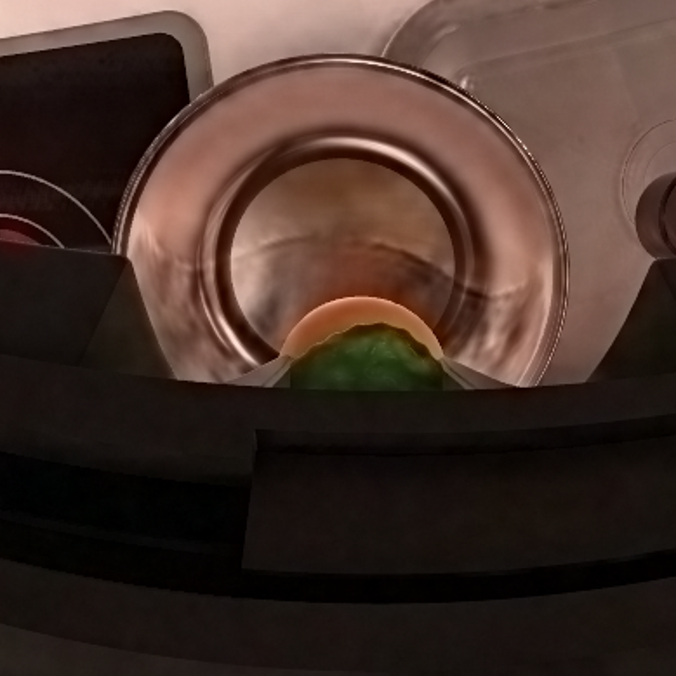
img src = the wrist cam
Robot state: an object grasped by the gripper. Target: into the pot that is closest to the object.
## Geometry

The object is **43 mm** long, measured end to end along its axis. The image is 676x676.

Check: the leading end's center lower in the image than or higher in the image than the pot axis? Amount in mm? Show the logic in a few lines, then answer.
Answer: Leading end at (361, 371), pot at (337, 274)
Gap along the axis ≈ 18.7 mm
Pushed straight in, it lands at (359, 358)
Its miss has a component of 83.8 px toward the bottom of the picture
Scale that way ≈ 3.77 px/mm
Offset = 83.8 / 3.77 = 22.2 mm
Final answer: 22.2 mm lower

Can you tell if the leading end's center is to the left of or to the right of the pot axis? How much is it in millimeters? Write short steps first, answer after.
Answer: Leading end at (361, 371), pot at (337, 274)
Gap along the axis ≈ 18.7 mm
Pushed straight in, it lands at (359, 358)
Its miss has a component of 22.2 px to the right
Scale that way ≈ 3.96 px/mm
Offset = 22.2 / 3.96 = 5.6 mm
Final answer: 5.6 mm right
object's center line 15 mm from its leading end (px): (361, 382)
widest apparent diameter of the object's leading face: 160 px
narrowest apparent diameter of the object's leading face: 148 px
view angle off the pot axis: 3°
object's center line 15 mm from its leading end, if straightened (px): (362, 383)
